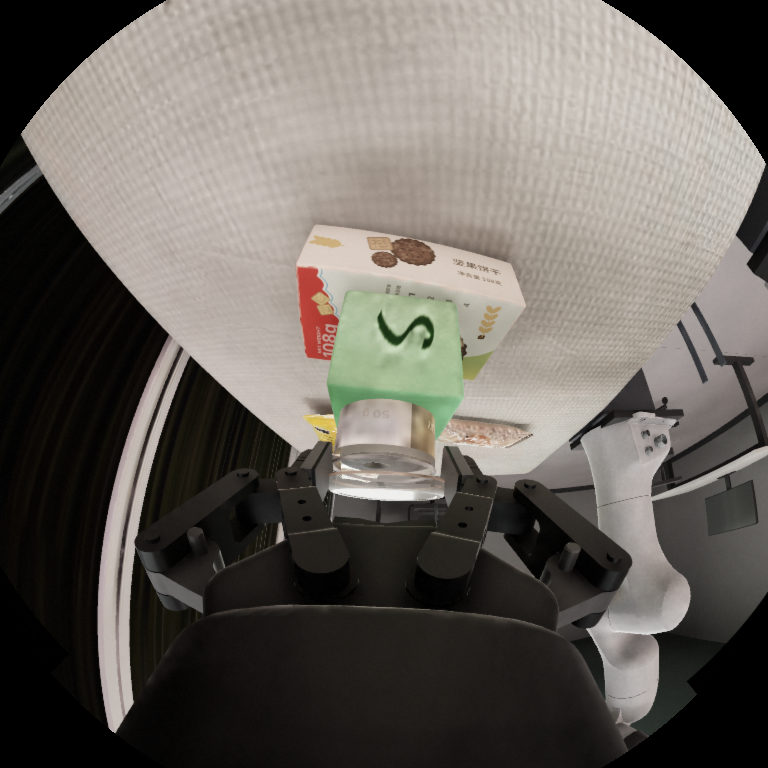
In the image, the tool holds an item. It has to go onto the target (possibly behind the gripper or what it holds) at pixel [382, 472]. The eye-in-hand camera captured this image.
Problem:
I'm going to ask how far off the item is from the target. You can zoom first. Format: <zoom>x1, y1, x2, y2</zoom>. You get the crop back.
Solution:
<zoom>280, 360, 500, 580</zoom>
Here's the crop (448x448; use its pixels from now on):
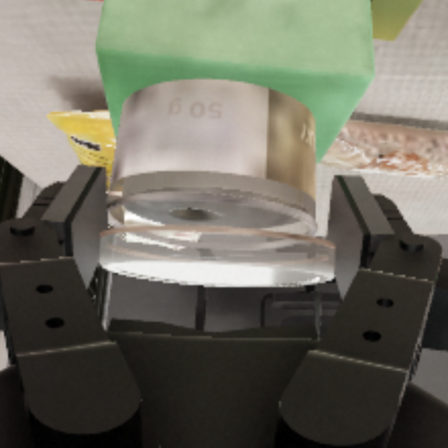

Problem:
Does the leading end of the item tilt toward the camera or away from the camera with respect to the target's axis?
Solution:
Toward

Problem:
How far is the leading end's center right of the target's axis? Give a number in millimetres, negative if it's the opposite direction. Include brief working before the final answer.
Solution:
Leading end at (218, 247), target at (209, 229)
Gap along the axis ≈ 6.0 mm
Pushed straight on, it lands at (220, 225)
Its miss has a component of 10.2 px right
Scale that way ≈ 3.72 px/mm
Offset = 10.2 / 3.72 = 2.7 mm
=> 2.7

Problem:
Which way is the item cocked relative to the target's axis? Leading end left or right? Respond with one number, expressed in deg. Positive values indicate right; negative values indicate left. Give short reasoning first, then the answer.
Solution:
Leading end at (218, 247)
10 mm back along its center line: (216, 284)
If it were straight, that would be at (215, 284)
The difference has a component of 0.5 px right
At about 3.89 px/mm, that's 0.5 / 3.89 = 0.1 mm
Its back end leans asin(0.1 / 10) = 1° that way, so its leading end points left
=> -1

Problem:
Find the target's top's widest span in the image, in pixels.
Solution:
217 px

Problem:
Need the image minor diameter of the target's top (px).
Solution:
49 px

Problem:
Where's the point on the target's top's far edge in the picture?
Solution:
(208, 249)

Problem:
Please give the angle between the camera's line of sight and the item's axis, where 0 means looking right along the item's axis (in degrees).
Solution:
82 deg

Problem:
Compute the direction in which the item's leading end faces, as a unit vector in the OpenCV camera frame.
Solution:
[0.06, -0.89, 0.45]

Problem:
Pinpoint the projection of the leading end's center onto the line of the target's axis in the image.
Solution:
(207, 250)

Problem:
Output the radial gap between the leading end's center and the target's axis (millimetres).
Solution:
6.3 mm
